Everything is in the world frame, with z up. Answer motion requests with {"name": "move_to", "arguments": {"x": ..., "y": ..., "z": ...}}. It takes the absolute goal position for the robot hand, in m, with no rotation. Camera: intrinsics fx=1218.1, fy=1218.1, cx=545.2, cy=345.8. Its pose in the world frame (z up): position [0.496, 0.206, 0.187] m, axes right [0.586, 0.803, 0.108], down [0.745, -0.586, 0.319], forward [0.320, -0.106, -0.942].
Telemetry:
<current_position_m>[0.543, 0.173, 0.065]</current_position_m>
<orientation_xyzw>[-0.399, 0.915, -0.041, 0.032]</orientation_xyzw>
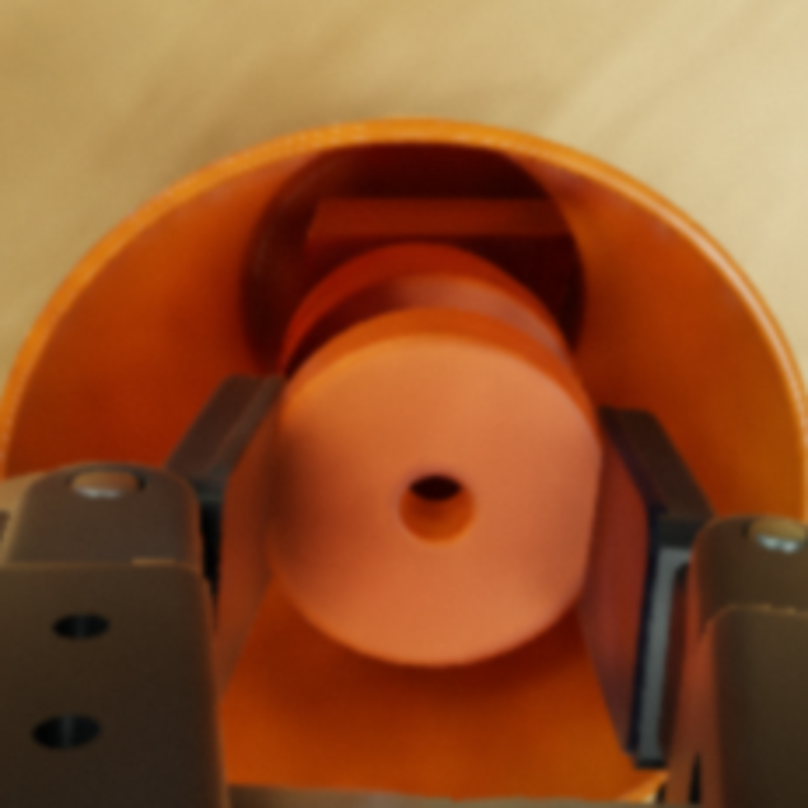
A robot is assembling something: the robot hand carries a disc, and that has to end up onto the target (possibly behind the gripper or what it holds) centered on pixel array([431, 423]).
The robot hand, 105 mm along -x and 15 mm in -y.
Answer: {"name": "move_to", "arguments": {"x": 0.438, "y": 0.158, "z": 0.065}}
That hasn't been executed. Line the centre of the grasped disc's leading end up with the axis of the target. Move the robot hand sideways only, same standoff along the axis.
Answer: {"name": "move_to", "arguments": {"x": 0.543, "y": 0.173, "z": 0.065}}
